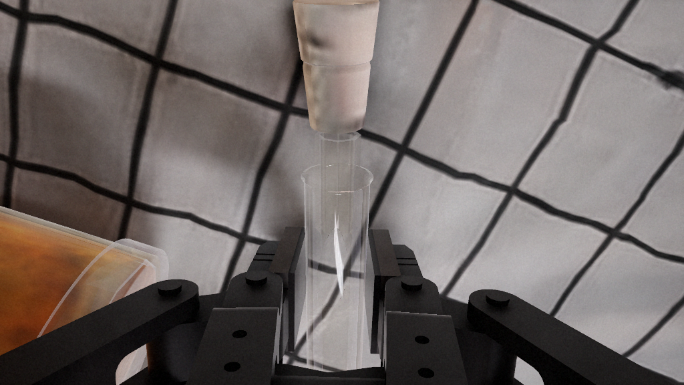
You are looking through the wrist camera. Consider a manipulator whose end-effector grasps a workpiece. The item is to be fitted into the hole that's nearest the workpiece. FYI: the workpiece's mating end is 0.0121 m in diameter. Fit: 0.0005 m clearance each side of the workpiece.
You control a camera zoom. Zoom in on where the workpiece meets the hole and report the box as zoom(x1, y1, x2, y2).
zoom(230, 70, 460, 300)
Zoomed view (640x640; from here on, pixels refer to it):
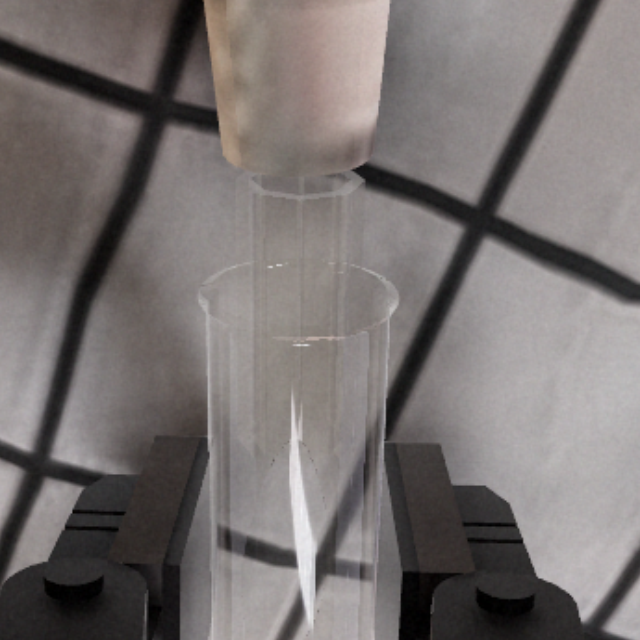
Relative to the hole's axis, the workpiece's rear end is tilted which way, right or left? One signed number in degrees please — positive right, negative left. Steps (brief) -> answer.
Leading end at (300, 179)
50 mm back along its center line: (294, 594)
If it were straight, that would be at (304, 588)
The difference has a component of 9.7 px left
At about 8.62 px/mm, that's 9.7 / 8.62 = 1.1 mm
Its rear end leans asin(1.1 / 50) = 1° that way, so its leading end points right
Final answer: -1
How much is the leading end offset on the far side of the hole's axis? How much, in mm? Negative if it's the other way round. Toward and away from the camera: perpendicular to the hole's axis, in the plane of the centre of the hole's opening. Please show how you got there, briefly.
Leading end at (300, 179), hole at (298, 153)
Gap along the axis ≈ 3.2 mm
Pushed straight in, it lands at (300, 148)
Its miss has a component of 5.0 px away from the camera
Scale that way ≈ 3.18 px/mm
Offset = 5.0 / 3.18 = 1.6 mm
Final answer: 1.6
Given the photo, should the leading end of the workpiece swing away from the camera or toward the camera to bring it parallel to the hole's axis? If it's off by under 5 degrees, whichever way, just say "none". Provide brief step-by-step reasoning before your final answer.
Leading end at (300, 179)
50 mm back along its center line: (294, 594)
If it were straight, that would be at (304, 588)
The difference has a component of 5.9 px toward the camera
At about 5.21 px/mm, that's 5.9 / 5.21 = 1.1 mm
Its rear end leans asin(1.1 / 50) = 1° that way, so its leading end points away from the camera
Final answer: none
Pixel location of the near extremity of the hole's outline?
(298, 176)
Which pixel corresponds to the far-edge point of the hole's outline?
(297, 133)
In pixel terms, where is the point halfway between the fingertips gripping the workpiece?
(294, 542)
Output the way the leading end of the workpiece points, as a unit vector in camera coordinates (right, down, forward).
[0.02, -0.91, -0.42]
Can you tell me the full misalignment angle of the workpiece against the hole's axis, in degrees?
2 degrees
